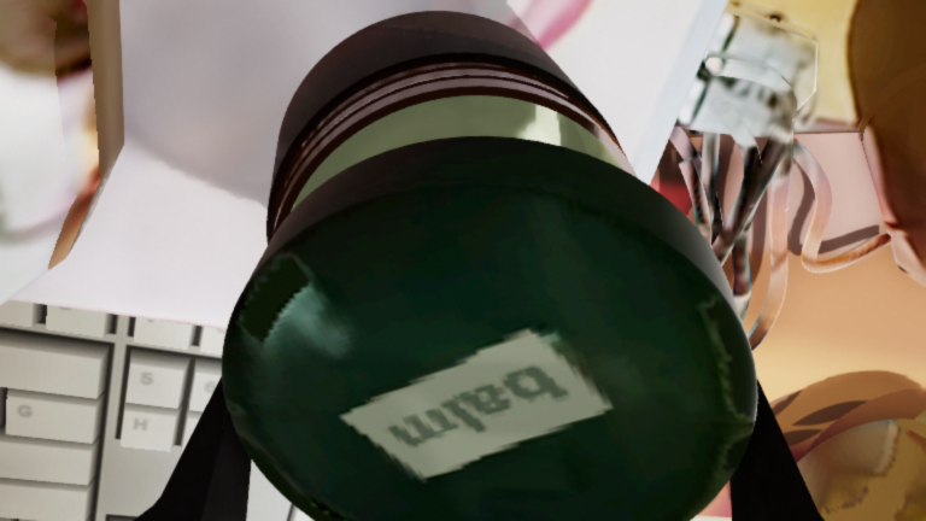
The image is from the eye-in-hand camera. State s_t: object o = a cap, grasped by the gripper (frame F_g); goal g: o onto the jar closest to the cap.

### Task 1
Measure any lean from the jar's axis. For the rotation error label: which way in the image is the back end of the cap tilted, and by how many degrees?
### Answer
Left, 14°
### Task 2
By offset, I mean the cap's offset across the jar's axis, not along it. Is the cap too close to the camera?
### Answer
No.
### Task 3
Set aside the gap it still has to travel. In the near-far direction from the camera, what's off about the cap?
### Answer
It's too far from the camera.
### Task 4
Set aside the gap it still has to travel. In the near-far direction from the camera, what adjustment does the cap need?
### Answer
Move it nearer the camera.
